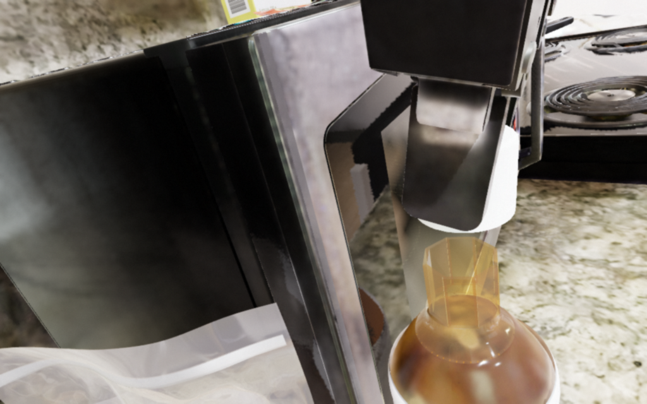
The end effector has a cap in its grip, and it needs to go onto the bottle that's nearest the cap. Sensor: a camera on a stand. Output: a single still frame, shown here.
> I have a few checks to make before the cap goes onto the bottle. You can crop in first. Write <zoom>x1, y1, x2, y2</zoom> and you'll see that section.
<zoom>380, 140, 530, 290</zoom>
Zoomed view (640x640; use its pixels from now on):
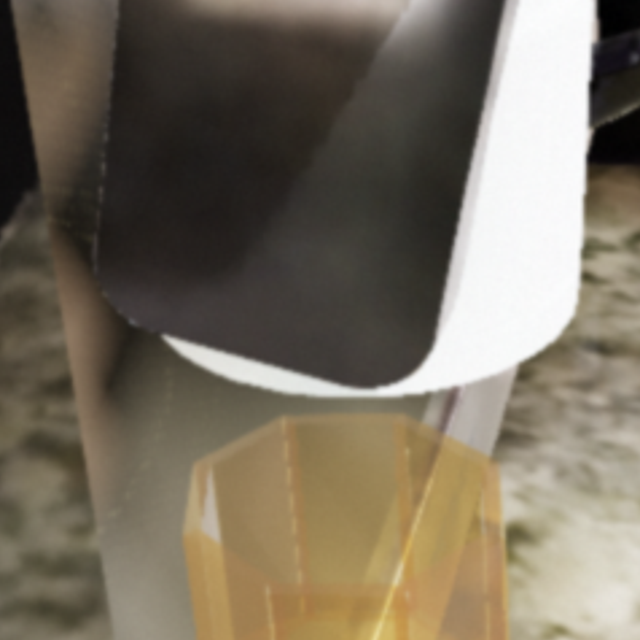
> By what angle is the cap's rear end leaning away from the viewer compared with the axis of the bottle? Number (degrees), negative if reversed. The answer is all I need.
0.5
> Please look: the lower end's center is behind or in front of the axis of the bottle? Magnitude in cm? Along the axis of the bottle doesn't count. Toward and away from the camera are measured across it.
behind, 0.1 cm
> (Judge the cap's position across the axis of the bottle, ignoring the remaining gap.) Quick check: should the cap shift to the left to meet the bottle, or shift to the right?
It should shift to the left.
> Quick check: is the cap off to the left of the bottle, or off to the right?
It's off to the right.
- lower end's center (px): (354, 290)
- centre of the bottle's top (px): (339, 498)
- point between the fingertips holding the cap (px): (316, 210)
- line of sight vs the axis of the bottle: 53.3°
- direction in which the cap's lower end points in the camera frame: [0.21, 0.87, 0.44]
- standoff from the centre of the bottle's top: 1.9 cm
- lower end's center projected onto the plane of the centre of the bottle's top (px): (370, 488)
